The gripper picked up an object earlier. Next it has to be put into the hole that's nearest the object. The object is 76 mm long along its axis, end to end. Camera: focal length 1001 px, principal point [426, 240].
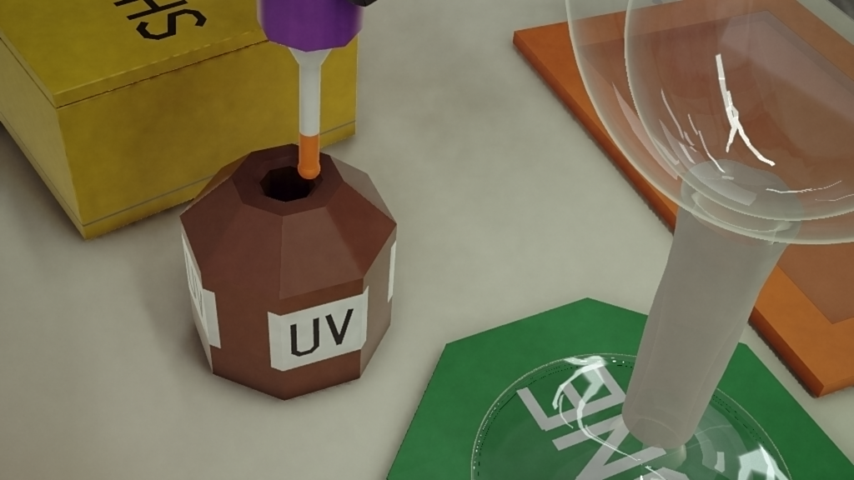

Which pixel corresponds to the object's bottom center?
[308, 176]

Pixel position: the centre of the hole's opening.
[287, 178]

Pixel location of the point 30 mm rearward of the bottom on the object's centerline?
[310, 52]

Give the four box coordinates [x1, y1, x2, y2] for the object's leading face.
[298, 170, 319, 183]

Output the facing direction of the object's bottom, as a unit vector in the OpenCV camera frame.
[-0.09, 0.73, 0.67]

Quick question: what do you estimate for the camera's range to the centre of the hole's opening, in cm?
21.4 cm

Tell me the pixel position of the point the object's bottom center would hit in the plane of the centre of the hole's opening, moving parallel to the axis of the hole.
[309, 187]

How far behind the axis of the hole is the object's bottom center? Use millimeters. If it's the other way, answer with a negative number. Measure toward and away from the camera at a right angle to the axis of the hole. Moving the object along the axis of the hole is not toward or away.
-3.0

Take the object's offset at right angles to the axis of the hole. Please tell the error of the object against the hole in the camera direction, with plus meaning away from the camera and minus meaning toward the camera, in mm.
-3.0 mm

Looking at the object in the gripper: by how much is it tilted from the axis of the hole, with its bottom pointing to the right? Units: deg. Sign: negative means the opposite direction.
-1

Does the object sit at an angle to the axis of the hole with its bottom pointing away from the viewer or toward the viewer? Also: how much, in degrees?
toward, 1°

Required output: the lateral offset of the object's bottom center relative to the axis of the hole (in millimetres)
5.4 mm

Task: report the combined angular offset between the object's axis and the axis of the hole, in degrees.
2°
